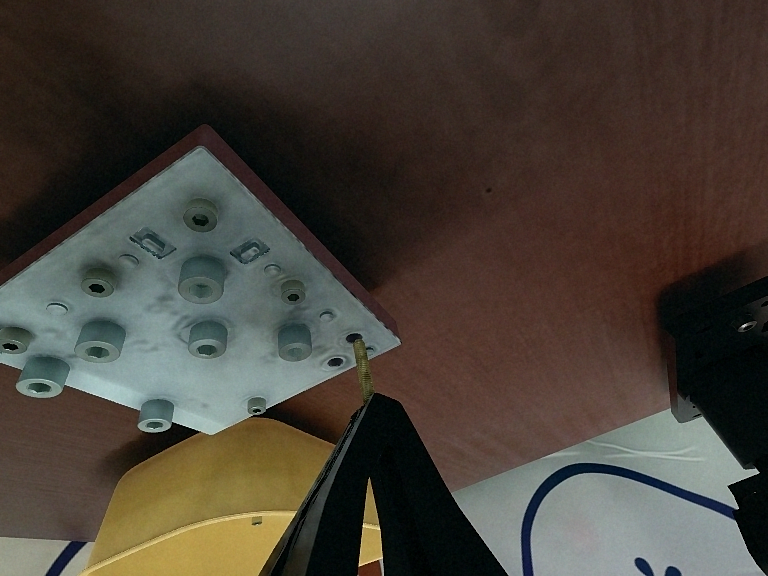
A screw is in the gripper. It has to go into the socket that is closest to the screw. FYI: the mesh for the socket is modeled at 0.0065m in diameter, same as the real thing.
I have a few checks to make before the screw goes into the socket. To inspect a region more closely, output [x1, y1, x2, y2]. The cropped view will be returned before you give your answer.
[310, 310, 410, 410]
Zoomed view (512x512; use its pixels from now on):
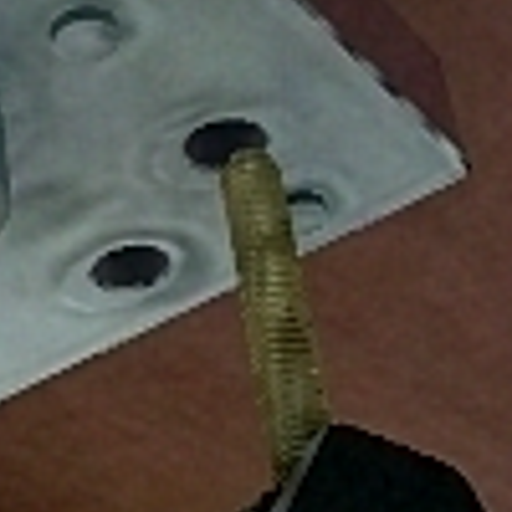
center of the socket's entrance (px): (224, 146)
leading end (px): (247, 162)
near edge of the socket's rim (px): (219, 122)
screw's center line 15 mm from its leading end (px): (279, 326)
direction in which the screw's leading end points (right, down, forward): [-0.20, -0.72, 0.67]
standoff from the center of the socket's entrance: 3.7 mm
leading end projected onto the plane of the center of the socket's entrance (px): (240, 124)
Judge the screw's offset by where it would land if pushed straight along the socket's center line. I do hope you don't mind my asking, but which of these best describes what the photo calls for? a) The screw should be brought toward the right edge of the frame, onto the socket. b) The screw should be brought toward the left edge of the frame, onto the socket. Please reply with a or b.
b
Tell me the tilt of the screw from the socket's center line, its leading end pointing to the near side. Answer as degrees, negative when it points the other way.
0
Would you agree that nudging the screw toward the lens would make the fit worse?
Yes
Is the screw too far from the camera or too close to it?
Too close to the camera, by 2.5 mm.
